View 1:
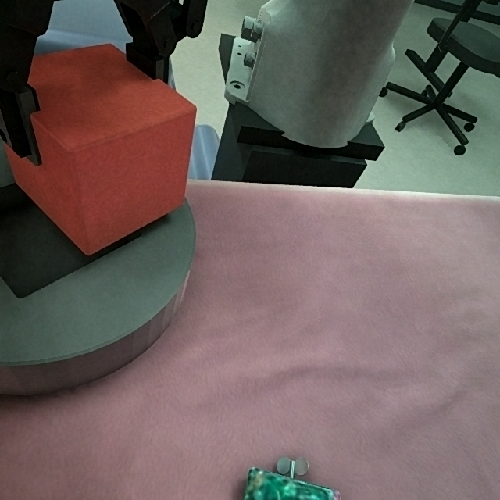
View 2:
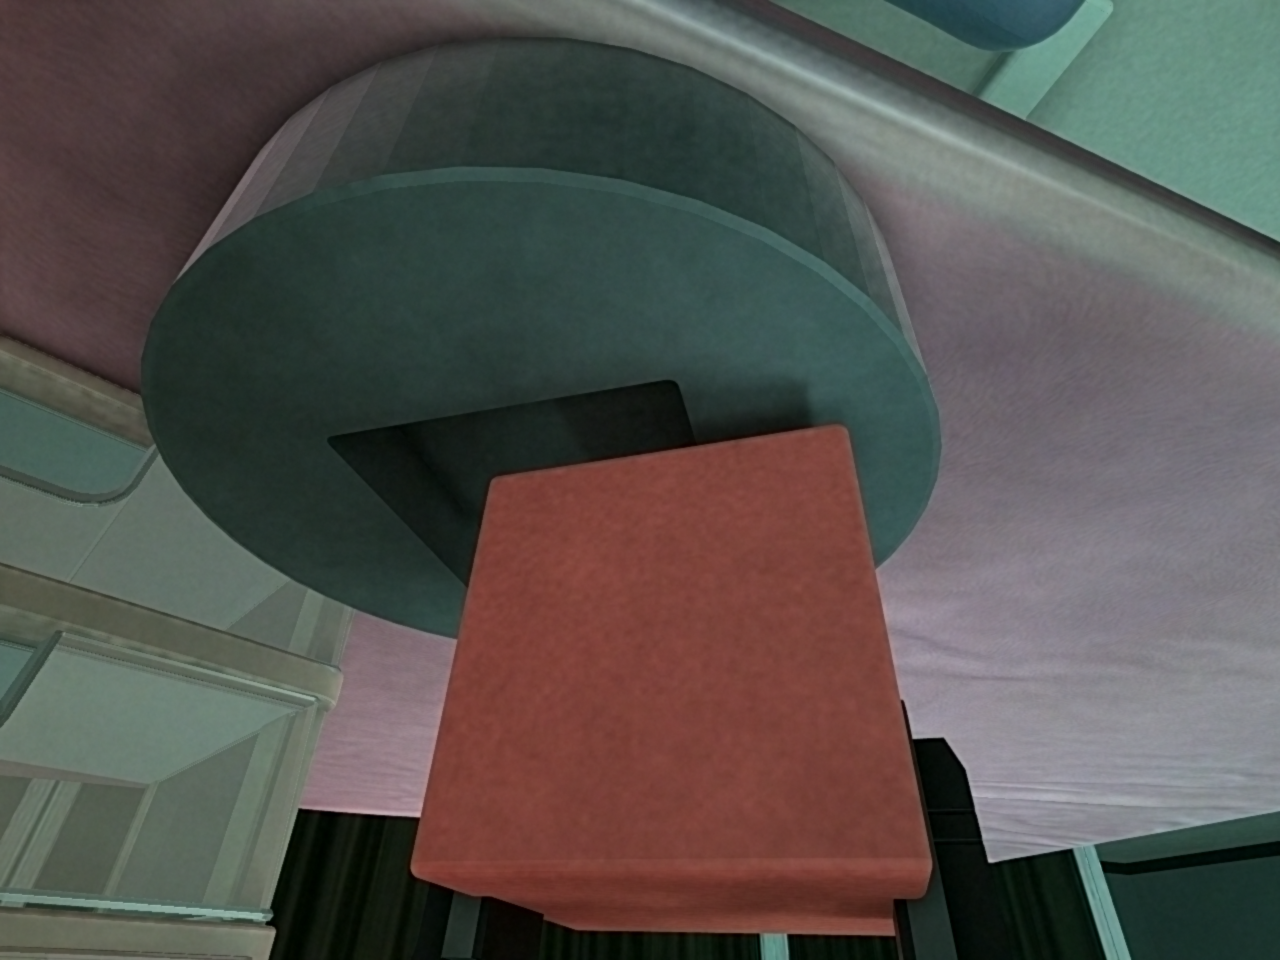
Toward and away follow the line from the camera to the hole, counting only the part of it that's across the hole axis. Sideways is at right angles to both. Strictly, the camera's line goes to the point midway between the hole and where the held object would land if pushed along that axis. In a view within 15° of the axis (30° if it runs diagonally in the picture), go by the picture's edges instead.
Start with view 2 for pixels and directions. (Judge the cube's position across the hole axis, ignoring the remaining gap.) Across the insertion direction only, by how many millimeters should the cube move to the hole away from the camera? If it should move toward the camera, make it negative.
+4.0 mm
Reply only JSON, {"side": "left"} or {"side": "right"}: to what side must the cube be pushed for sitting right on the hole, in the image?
{"side": "left"}
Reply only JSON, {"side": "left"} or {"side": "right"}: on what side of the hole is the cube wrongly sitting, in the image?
{"side": "right"}
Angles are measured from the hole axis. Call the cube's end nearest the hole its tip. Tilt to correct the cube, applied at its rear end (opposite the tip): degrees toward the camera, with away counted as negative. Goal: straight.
-2°
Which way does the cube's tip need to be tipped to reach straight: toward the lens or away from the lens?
Toward the lens, by 2°.
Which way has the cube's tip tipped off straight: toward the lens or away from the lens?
Away from the lens, by 2°.
